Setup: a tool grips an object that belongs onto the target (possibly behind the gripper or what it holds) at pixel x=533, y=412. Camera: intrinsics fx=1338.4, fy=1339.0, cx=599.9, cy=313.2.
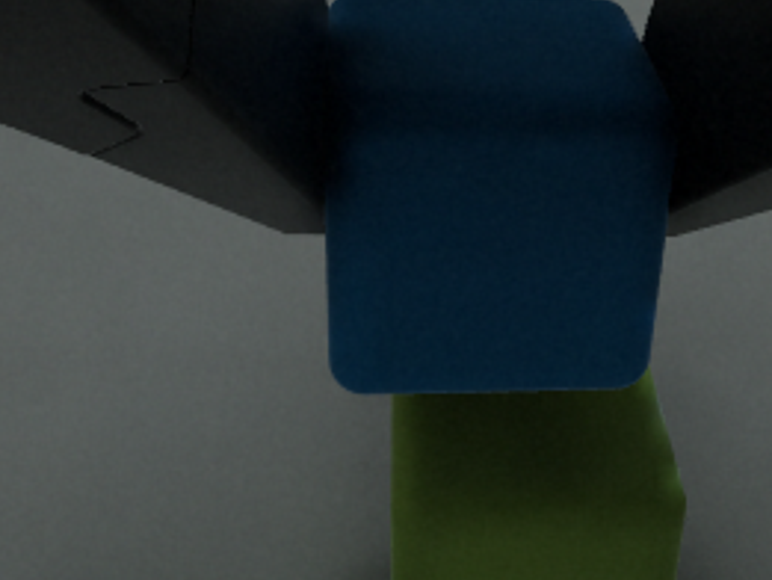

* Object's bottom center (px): [480, 319]
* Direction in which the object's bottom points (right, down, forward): [-0.09, 0.84, 0.53]

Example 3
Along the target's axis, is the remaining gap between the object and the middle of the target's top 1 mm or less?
No
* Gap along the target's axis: 11 mm
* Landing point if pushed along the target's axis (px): [477, 420]
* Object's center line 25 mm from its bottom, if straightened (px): [489, 55]

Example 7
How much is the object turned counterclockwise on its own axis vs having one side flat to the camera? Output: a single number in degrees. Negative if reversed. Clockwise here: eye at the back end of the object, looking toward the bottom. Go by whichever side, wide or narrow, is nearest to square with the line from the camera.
6.4

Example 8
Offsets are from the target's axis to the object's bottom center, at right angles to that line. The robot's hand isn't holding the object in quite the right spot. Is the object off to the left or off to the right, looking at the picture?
It's off to the left.

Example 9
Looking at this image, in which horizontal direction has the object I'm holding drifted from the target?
To the left.

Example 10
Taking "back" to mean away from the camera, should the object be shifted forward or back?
back

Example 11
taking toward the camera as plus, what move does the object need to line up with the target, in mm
-2 mm

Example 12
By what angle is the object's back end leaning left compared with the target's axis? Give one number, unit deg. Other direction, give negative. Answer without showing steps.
-0.6

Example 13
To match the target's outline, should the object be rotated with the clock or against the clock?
with

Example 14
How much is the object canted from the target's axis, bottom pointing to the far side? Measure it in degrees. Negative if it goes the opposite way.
0.3
